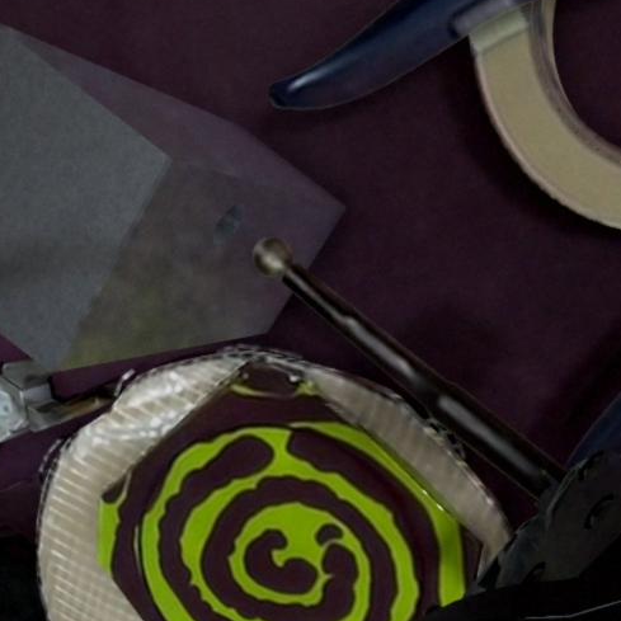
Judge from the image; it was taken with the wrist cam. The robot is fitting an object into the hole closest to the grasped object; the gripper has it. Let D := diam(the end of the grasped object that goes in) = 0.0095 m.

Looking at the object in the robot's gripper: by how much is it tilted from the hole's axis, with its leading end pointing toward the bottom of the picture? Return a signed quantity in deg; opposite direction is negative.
-1
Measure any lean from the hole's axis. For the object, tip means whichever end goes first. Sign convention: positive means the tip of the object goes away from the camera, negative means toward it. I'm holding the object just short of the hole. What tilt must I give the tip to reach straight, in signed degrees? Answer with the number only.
5
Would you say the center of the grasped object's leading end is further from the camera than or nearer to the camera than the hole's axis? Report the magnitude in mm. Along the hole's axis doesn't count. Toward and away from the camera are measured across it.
2.9 mm further
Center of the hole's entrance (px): (229, 224)
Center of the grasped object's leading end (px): (257, 244)
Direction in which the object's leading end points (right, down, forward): [-0.78, -0.62, -0.07]
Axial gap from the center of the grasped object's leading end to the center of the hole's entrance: 7.2 mm
